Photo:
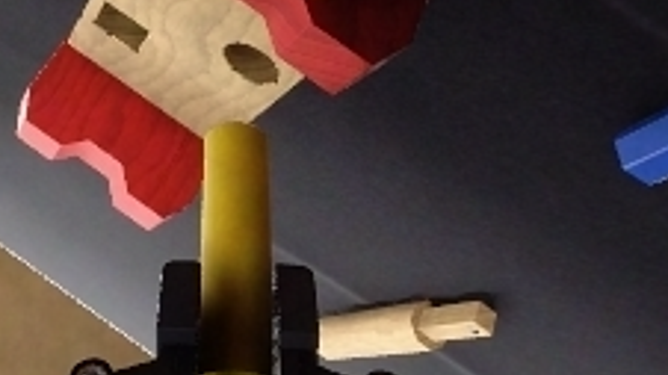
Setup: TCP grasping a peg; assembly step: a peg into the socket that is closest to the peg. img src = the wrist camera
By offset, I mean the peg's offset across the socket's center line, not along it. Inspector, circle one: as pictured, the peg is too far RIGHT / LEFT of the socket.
Right
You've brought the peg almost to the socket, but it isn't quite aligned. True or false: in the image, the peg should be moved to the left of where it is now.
True
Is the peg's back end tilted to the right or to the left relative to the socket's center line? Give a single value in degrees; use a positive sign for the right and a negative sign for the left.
+24
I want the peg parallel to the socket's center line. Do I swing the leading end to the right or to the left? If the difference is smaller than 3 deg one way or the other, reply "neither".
right
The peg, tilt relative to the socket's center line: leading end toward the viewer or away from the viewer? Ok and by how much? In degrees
away, 7 deg
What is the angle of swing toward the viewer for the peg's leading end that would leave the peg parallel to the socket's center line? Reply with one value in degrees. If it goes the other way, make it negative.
+7
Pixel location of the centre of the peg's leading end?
(236, 136)
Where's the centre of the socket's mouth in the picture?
(250, 64)
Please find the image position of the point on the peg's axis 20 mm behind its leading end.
(236, 217)
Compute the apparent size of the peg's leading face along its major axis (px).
63 px
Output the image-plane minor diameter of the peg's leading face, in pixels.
32 px
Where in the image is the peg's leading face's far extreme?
(229, 151)
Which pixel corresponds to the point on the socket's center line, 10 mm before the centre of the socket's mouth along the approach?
(234, 94)
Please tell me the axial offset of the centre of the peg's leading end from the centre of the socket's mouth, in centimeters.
2.02 cm
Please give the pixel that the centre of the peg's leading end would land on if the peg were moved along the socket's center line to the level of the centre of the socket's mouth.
(270, 72)
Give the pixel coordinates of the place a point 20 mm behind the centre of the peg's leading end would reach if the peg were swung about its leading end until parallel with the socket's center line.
(199, 208)
